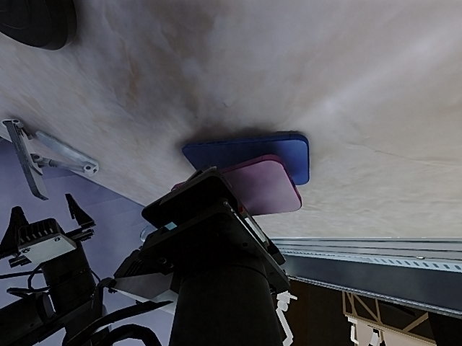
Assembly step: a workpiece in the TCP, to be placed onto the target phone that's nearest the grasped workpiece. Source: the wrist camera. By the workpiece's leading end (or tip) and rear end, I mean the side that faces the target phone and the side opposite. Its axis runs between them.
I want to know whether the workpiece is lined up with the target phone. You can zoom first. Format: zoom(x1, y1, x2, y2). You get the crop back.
zoom(110, 30, 390, 310)
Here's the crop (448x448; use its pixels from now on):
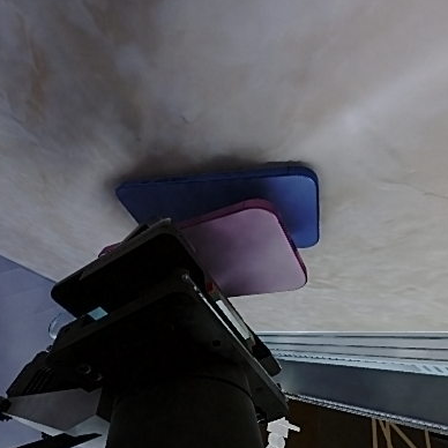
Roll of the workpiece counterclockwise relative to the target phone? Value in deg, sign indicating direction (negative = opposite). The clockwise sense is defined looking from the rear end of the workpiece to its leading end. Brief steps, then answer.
Across its leading end, its midline runs from (163, 226) to (214, 291)
Matched to the target phone, that would run from (175, 224) to (204, 291)
So it's rolled about 15° counterclockwise
So: 15
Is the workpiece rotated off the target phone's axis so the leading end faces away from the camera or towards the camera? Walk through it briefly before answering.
If it were straight, the workpiece would be seen about 65° from end-on
It's seen about 52° from end-on
Its rear end leans 65 - 52 = 13° towards the camera, so its leading end points away from the camera
So: Away
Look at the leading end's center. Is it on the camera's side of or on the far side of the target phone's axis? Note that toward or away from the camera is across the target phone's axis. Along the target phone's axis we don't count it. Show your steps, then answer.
Leading end at (191, 262), target phone at (208, 217)
Gap along the axis ≈ 31.1 mm
Pushed straight on, it lands at (203, 228)
Its miss has a component of 12.3 px away from the camera
Scale that way ≈ 0.74 px/mm
Offset = 12.3 / 0.74 = 16.6 mm
So: Far side
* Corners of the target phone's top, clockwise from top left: (107, 187), (318, 172), (319, 250), (151, 241)
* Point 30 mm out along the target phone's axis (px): (196, 251)
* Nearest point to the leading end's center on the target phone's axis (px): (196, 252)
